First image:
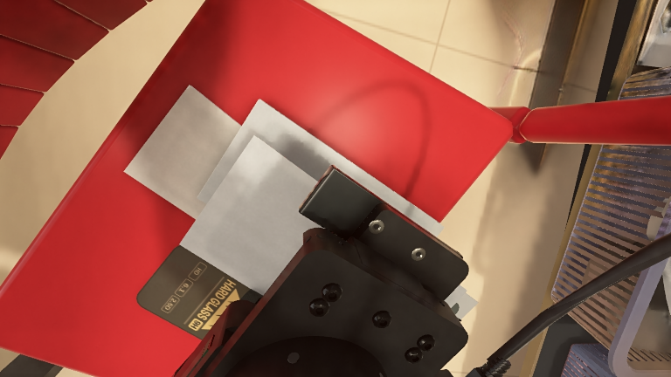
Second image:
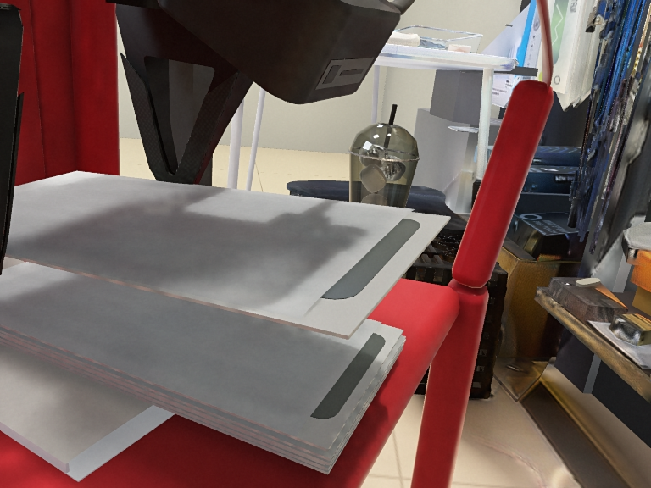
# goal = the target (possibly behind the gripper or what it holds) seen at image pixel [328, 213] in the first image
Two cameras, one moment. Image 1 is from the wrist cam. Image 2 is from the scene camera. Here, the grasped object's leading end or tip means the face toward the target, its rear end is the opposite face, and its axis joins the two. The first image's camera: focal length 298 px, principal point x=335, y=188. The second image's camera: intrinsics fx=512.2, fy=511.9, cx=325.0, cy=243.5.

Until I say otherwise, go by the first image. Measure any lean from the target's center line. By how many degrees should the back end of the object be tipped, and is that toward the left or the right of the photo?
7°, toward the right.
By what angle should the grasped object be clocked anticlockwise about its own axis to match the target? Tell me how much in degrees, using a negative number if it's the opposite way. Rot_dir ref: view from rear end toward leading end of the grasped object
3
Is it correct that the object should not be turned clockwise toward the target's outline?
Yes
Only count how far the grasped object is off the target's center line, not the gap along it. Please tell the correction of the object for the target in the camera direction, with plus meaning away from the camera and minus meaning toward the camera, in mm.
-24.8 mm
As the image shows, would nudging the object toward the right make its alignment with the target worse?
No
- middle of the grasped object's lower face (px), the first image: x=335, y=273
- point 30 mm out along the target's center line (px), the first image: x=333, y=227
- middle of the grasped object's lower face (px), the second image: x=159, y=222
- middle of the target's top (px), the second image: x=167, y=309
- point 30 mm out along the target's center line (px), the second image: x=167, y=240
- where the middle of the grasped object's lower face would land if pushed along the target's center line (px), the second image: x=160, y=341
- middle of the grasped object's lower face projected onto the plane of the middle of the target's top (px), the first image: x=327, y=244
